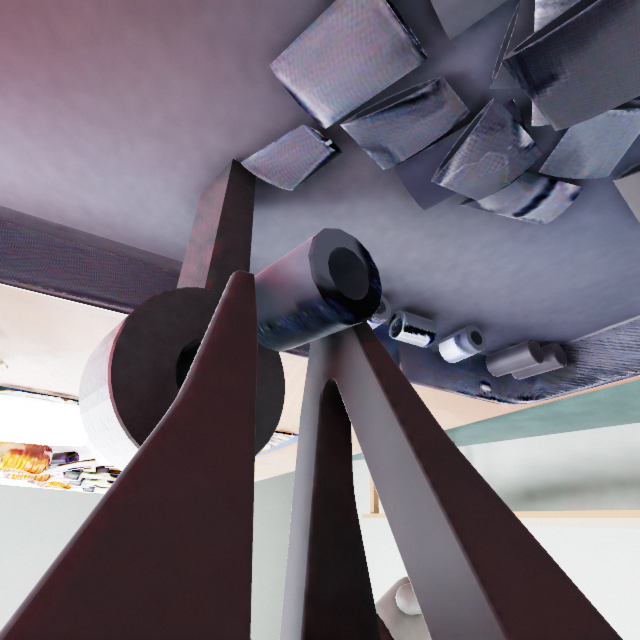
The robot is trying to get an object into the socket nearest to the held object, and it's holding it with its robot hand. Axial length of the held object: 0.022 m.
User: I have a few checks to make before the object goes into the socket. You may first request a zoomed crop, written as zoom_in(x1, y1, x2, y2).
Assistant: zoom_in(80, 130, 450, 500)
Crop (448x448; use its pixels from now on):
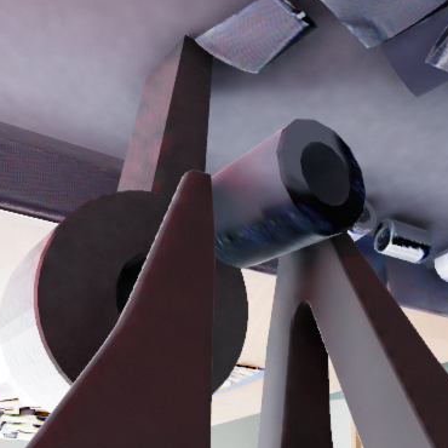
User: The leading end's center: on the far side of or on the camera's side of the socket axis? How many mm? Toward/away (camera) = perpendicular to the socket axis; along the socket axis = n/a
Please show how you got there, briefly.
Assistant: Leading end at (234, 221), socket at (159, 295)
Gap along the axis ≈ 31.1 mm
Pushed straight in, it lands at (144, 270)
Its miss has a component of 1.9 px towards the camera
Scale that way ≈ 4.29 px/mm
Offset = 1.9 / 4.29 = 0.4 mm
So: 0.4 mm to the camera's side
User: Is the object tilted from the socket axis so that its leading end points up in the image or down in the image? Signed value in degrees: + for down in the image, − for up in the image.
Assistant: 0
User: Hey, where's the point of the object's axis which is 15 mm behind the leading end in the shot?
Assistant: (292, 189)
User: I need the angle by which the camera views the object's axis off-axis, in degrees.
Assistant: 39
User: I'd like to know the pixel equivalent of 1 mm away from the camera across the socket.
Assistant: 4.3
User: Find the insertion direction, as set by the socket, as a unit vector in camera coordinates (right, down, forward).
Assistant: [-0.68, 0.32, 0.66]
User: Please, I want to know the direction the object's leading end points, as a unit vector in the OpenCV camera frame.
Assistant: [-0.64, 0.29, 0.72]
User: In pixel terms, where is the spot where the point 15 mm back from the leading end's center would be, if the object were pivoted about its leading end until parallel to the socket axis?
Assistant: (297, 186)
